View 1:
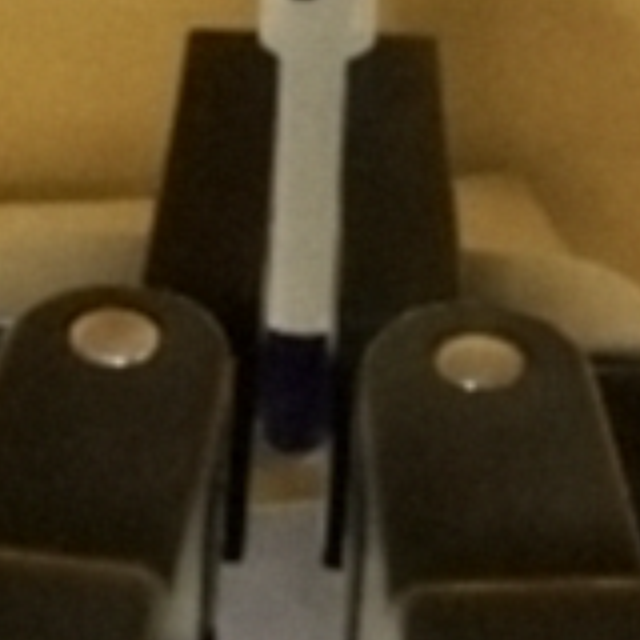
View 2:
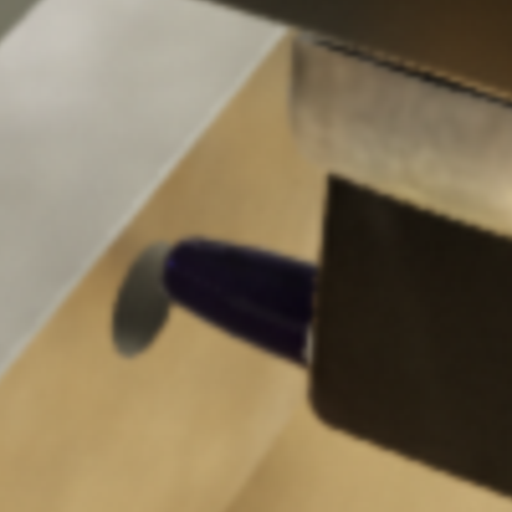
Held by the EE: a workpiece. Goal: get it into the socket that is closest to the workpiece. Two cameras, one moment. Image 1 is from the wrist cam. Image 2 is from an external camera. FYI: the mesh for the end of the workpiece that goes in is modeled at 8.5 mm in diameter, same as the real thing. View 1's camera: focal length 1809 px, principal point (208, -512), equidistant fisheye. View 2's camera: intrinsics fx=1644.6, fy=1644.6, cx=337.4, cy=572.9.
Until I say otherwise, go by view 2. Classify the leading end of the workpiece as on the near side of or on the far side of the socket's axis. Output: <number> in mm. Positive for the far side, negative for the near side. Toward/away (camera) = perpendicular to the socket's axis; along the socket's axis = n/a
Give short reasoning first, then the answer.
View 2: leading end at (170, 264), socket at (145, 300)
View 1: leading end at (293, 445), socket at (272, 431)
Let g be the gap along the axis, d the offset away from view 2's camera, and s the offset downward in view 2
s ≈ -3.5 mm
In view 2 it looks 0.9 mm out along the axis: 0.89 g + 0.45 d + 0.01 s = 0.9
In view 1 it looks 1.8 mm across the axis (right is positive): -0.77 d + 0.63 s = 1.8
Solving: g = 3.7 mm, d = -5.2 mm
Answer: -5.2

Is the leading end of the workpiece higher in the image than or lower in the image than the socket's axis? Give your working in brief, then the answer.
Leading end at (170, 264), socket at (145, 300)
Gap along the axis ≈ 3.6 mm
Pushed straight in, it lands at (133, 250)
Its miss has a component of 41.7 px toward the top of the picture
Scale that way ≈ 11.8 px/mm
Offset = 41.7 / 11.8 = 3.5 mm
Answer: higher

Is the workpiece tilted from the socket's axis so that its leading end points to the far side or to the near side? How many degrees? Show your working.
If it were straight, the workpiece would be seen about 64° from end-on
It's seen about 64° from end-on
Its tail end leans 64 - 64 = 0°
Answer: 0°

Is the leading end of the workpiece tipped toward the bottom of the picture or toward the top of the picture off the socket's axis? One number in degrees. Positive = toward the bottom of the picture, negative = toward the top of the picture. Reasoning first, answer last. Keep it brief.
Leading end at (170, 264)
10 mm back along its center line: (275, 303)
If it were straight, that would be at (275, 304)
The difference has a component of 0.7 px toward the top of the picture
At about 12.4 px/mm, that's 0.7 / 12.4 = 0.1 mm
Its tail end leans asin(0.1 / 10) = 1° that way, so its leading end points toward the bottom of the picture
Answer: 1
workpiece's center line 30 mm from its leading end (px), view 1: (313, 142)
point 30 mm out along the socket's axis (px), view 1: (293, 142)
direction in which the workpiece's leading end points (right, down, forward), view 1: [-0.03, 0.98, 0.17]
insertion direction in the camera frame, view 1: [-0.04, 0.98, 0.17]
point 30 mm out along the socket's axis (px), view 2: (456, 420)
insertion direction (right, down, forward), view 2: [-0.88, -0.38, 0.29]
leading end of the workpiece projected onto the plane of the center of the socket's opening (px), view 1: (290, 477)
